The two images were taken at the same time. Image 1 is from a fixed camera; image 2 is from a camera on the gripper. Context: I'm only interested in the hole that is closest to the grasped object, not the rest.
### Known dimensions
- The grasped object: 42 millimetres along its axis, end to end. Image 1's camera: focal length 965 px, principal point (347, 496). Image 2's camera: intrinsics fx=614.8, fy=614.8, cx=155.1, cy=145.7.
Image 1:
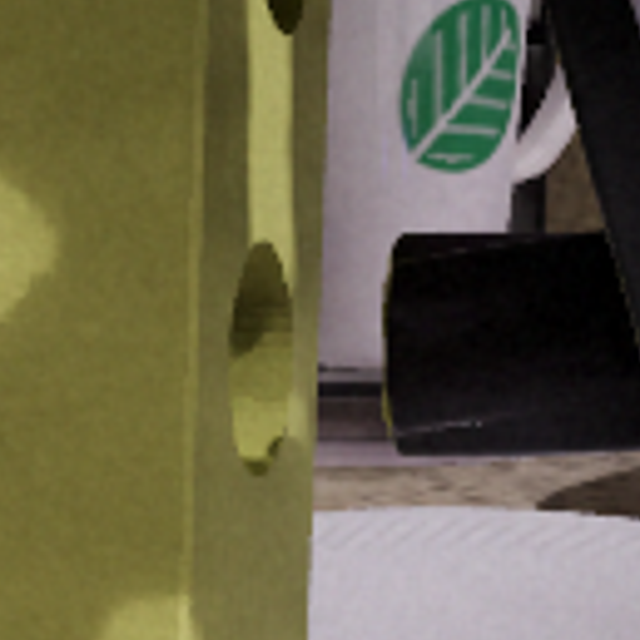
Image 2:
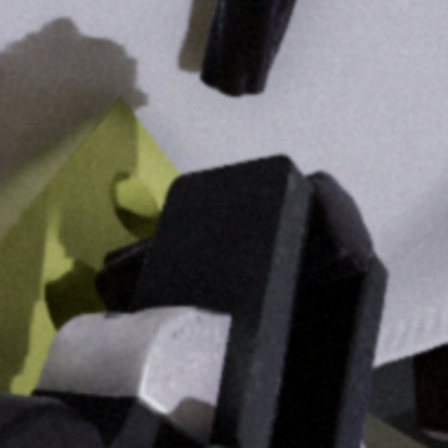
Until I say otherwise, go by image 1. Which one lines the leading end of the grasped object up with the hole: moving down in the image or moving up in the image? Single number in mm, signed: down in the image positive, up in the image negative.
1

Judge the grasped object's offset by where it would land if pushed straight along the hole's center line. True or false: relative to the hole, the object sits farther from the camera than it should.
False

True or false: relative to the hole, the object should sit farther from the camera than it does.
True

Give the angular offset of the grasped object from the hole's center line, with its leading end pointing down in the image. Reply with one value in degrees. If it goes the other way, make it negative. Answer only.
3

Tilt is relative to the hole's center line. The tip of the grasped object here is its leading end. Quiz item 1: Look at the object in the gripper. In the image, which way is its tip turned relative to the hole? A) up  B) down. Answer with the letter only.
B
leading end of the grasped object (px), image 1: (385, 347)
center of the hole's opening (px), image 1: (265, 362)
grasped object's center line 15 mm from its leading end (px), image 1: (591, 342)
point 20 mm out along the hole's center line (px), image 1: (524, 368)
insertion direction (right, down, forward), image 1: [-0.98, -0.05, 0.18]
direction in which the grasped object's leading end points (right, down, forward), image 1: [-0.97, -0.01, 0.24]
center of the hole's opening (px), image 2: (82, 302)
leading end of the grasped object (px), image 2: (123, 294)
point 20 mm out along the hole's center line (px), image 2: (166, 262)
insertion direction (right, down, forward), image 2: [-0.76, 0.46, 0.46]
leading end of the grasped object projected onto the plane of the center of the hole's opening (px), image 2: (84, 312)
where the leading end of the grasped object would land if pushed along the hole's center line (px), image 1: (260, 344)
